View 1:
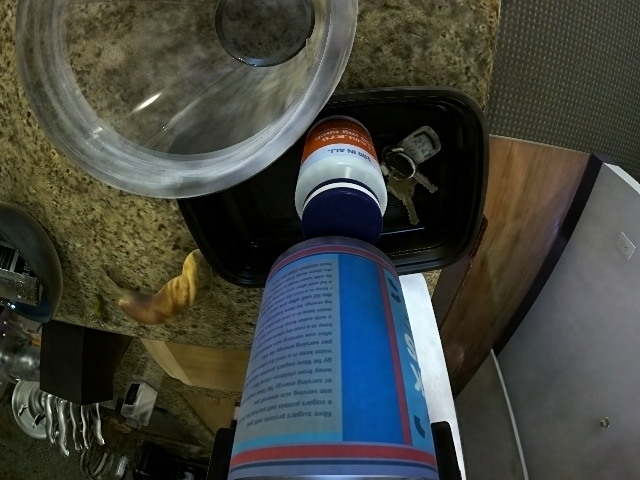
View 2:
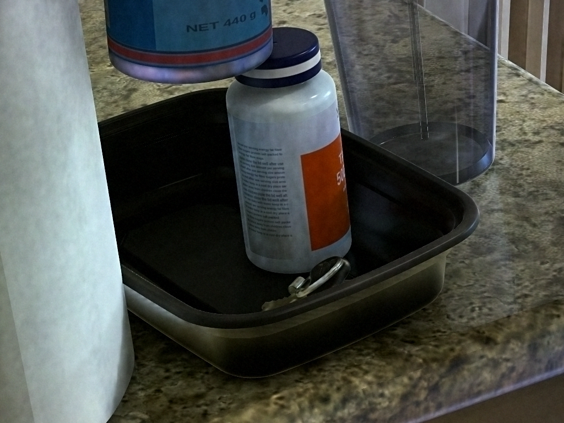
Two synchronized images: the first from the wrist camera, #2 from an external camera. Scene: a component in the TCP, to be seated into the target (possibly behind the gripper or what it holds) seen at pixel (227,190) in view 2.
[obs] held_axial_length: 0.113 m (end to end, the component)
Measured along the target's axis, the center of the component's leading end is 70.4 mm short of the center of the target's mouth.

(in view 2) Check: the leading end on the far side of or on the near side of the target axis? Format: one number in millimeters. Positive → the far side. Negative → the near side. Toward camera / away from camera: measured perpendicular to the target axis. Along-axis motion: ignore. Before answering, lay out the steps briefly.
View 2: leading end at (191, 54), target at (227, 190)
View 1: leading end at (333, 289), target at (331, 206)
Let g be the gap along the axis, d the offset away from view 2's camera, and s the offset to the right in view 2
s ≈ -7.8 mm
In view 2 it looks 61.4 mm out along the axis: 0.9 g + 0.44 d = 61.4
In view 1 it looks 1.3 mm across the axis (right is positive): -0.94 d + 0.35 s = 1.3
Solving: g = 70.3 mm, d = -4.3 mm
So: -4.3

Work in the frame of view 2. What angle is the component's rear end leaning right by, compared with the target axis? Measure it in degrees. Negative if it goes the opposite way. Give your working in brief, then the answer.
Leading end at (191, 54)
20 mm back along its center line: (188, 12)
If it were straight, that would be at (185, 12)
The difference has a component of 2.9 px right
At about 2.29 px/mm, that's 2.9 / 2.29 = 1.3 mm
Its rear end leans asin(1.3 / 20) = 4° that way, so its leading end points left
So: 4

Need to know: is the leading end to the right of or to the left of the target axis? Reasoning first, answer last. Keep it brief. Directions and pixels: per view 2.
Leading end at (191, 54), target at (227, 190)
Gap along the axis ≈ 70.4 mm
Pushed straight in, it lands at (211, 196)
Its miss has a component of 17.1 px left
Scale that way ≈ 2.19 px/mm
Offset = 17.1 / 2.19 = 7.8 mm
So: Left

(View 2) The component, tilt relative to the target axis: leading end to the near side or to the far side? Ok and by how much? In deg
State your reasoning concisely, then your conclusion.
If it were straight, the component would be seen about 68° from end-on
It's seen about 69° from end-on
Its rear end leans 69 - 68 = 1° to the far side, so its leading end points to the near side
So: 1° to the near side

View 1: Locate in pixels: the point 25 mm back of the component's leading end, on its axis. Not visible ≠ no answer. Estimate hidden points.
(333, 324)

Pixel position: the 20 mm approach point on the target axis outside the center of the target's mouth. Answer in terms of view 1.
(331, 222)

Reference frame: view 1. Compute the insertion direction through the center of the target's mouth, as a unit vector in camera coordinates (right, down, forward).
[0.03, -0.62, 0.78]

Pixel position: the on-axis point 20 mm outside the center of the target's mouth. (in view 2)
(222, 150)

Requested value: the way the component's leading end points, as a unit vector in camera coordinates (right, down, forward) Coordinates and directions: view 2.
[0.05, 0.90, 0.43]

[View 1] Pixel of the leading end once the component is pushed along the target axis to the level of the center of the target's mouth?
(333, 216)
